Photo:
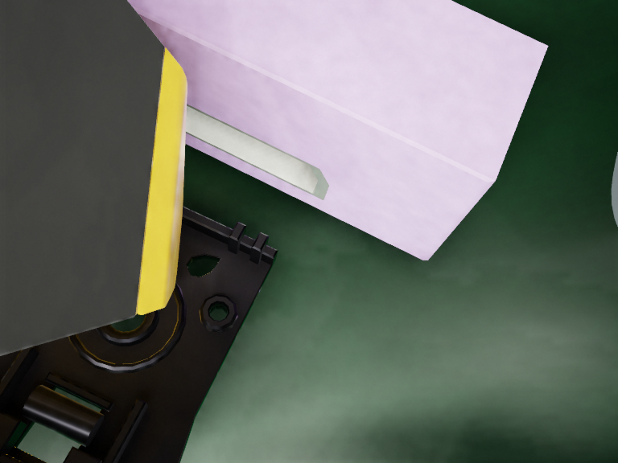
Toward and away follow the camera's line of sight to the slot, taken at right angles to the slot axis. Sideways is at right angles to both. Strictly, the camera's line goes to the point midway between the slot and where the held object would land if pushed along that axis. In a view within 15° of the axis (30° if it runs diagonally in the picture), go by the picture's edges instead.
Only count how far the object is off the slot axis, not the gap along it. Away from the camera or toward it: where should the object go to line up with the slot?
Away from it

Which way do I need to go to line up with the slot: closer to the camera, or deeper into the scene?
Deeper into the scene.

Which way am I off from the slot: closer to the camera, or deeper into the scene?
Closer to the camera.
